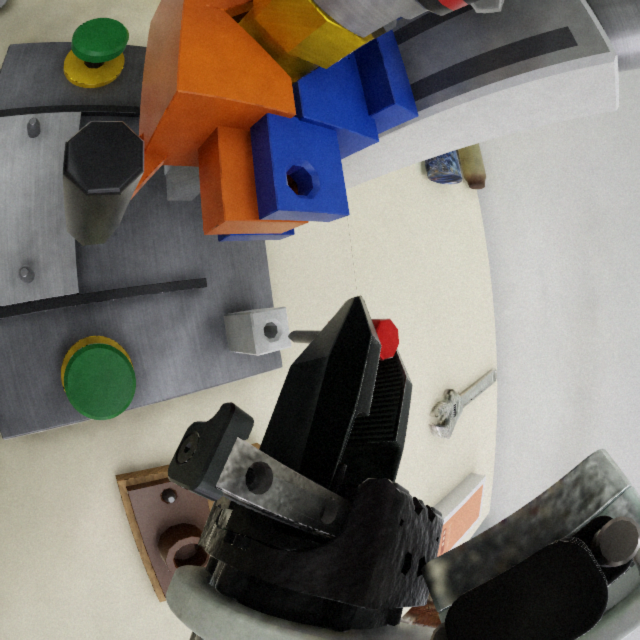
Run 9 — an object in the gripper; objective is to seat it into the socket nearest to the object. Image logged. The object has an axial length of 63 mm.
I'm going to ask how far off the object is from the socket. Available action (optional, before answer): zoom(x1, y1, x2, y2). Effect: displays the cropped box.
zoom(230, 260, 330, 360)
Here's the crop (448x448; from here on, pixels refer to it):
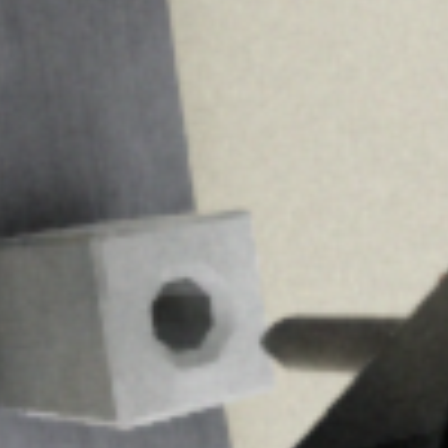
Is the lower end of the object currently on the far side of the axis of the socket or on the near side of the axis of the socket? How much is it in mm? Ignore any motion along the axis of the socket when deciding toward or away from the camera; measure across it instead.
near side, 0.6 mm
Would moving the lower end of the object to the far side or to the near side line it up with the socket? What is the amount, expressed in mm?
far side, 0.6 mm
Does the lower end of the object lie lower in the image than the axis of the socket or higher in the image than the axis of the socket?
lower
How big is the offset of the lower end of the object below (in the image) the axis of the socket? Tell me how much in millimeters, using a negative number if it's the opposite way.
2.9
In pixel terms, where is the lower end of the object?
(268, 341)
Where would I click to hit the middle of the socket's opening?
(190, 315)
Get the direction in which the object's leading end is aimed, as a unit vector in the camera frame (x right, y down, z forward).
[-0.65, 0.02, 0.76]
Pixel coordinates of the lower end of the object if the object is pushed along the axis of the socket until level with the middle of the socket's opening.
(186, 339)
